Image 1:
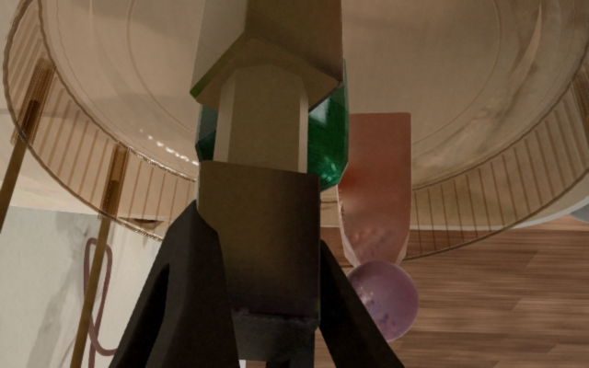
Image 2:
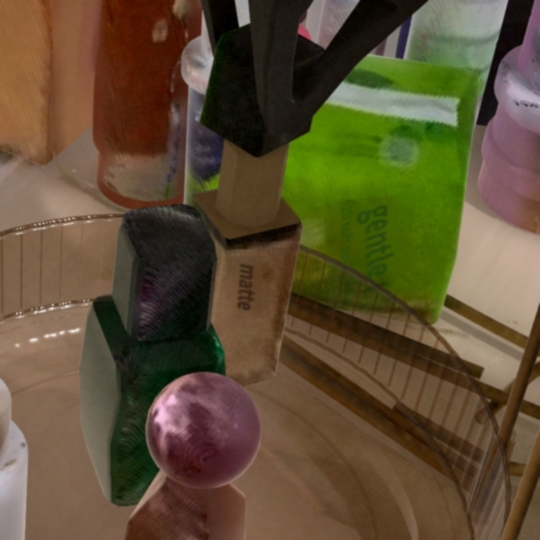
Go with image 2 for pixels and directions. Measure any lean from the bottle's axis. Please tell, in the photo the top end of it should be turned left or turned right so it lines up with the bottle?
left

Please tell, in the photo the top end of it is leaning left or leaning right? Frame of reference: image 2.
right

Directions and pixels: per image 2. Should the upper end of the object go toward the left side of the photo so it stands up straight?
Yes

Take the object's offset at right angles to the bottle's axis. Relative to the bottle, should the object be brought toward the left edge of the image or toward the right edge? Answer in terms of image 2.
It should be brought toward the right edge.

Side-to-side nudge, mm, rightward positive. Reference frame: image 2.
1.6 mm

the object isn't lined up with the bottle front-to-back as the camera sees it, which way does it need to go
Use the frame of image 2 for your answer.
forward, toward the camera

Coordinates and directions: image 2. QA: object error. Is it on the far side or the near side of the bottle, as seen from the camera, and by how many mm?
Far side, 0.9 mm

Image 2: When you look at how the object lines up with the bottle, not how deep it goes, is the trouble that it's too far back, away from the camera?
Yes

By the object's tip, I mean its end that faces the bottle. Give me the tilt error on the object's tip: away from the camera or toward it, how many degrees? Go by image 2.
Toward the camera, 2.9°

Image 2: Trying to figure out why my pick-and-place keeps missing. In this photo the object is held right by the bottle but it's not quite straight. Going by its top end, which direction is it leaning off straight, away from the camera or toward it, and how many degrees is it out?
Away from the camera, 2.9°
